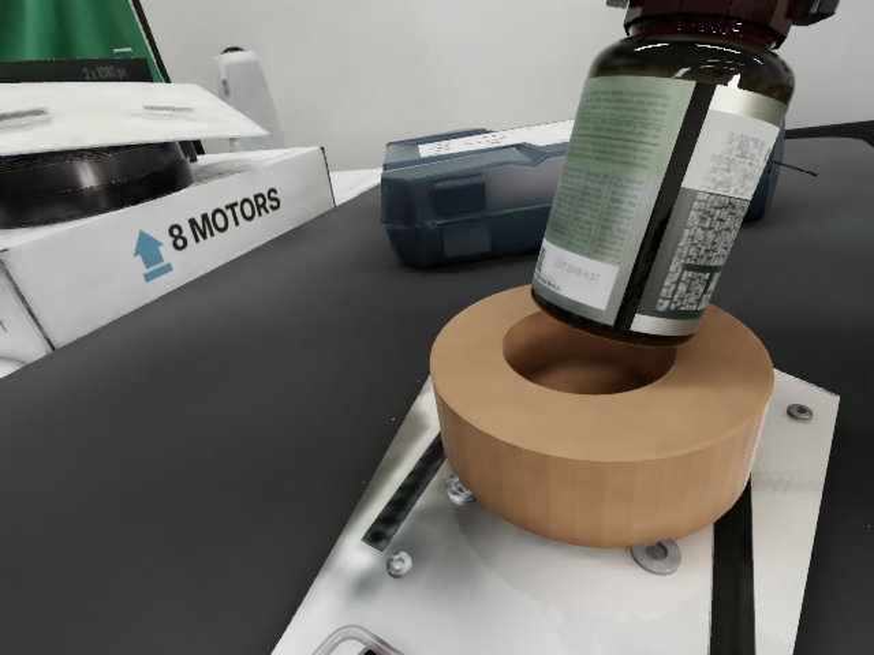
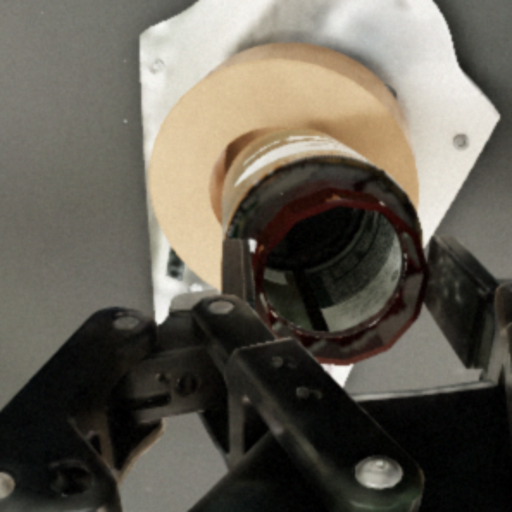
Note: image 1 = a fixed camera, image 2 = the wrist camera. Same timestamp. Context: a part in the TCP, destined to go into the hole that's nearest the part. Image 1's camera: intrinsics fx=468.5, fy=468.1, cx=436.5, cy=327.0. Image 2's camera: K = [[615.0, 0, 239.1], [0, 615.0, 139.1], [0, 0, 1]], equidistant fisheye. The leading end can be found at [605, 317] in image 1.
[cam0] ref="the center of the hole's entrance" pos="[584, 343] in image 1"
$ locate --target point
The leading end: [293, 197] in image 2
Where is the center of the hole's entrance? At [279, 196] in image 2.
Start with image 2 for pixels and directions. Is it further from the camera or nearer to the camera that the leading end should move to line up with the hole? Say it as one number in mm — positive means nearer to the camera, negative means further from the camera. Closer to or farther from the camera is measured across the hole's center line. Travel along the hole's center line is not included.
-6.4
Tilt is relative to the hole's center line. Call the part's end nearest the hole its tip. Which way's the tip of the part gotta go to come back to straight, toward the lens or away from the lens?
Toward
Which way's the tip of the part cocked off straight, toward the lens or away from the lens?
Away
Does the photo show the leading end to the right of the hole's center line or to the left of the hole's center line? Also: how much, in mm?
Right, 6.1 mm
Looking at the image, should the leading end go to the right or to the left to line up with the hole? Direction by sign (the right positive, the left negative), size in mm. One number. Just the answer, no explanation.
-6.1
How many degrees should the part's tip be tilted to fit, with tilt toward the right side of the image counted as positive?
10.0°
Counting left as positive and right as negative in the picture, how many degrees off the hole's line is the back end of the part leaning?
-10.0°
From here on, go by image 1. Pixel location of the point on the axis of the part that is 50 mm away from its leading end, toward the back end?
[648, 190]
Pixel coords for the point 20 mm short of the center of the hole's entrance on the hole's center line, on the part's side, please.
[585, 299]
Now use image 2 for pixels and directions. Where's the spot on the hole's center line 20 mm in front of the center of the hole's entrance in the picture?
[272, 215]
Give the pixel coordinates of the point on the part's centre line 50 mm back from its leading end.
[309, 226]
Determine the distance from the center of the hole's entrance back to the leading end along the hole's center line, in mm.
9.9 mm
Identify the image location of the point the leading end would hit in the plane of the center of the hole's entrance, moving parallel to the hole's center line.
[296, 188]
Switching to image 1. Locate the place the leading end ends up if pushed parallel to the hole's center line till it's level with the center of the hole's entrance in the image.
[604, 338]
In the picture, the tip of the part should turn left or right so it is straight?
right
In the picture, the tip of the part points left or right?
left
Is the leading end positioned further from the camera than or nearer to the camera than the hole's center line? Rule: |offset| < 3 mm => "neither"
Further
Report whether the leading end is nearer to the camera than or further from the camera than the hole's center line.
Further
